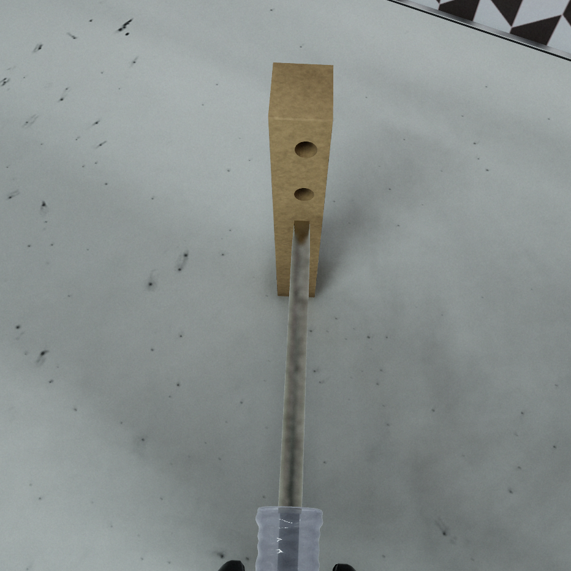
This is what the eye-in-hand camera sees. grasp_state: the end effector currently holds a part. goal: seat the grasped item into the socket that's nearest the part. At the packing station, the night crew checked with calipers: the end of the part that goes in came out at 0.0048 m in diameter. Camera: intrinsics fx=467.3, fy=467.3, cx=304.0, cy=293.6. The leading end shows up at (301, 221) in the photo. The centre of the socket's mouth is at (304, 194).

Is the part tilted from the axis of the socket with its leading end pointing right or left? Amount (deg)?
0°
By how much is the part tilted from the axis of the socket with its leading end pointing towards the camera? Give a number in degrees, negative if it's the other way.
0
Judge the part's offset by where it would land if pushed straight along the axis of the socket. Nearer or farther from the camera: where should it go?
farther
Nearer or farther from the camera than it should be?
nearer
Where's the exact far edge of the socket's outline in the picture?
(303, 200)
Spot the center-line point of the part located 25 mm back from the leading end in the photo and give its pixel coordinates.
(298, 303)
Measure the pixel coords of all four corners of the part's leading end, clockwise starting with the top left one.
(294, 219), (309, 220), (309, 223), (294, 222)
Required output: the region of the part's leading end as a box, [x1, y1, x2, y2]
[294, 219, 309, 223]
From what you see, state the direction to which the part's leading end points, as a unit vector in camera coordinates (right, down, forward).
[0.03, -0.89, 0.46]
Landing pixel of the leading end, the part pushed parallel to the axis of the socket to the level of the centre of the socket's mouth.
(303, 184)
